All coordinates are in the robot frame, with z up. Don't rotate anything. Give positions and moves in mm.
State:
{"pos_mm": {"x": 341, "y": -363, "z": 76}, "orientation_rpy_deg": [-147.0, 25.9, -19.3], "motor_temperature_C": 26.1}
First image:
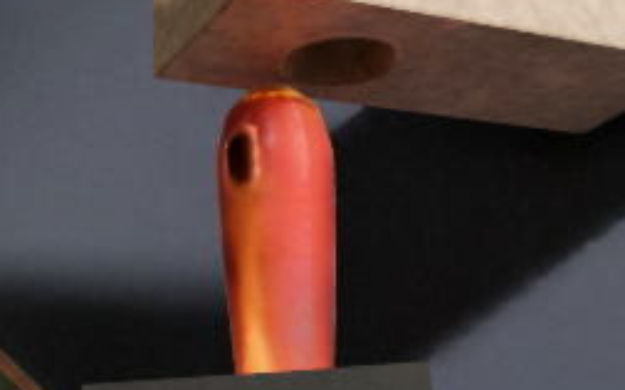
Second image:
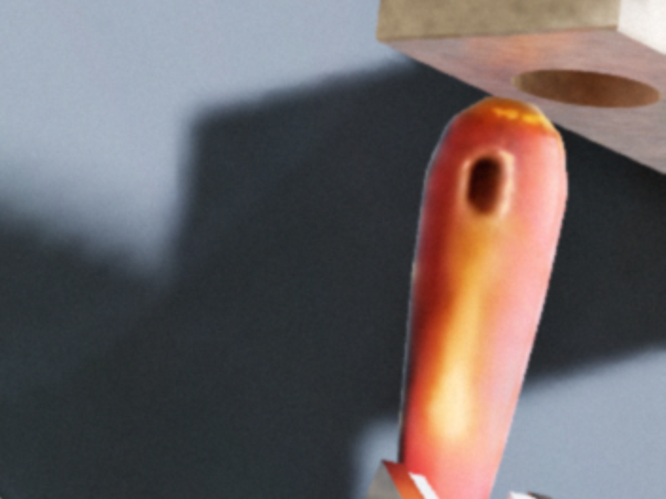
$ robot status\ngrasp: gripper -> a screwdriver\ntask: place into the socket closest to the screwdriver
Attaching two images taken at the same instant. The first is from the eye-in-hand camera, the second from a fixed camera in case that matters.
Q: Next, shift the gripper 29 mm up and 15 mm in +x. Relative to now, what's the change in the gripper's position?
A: {"x": 15, "y": 0, "z": 29}
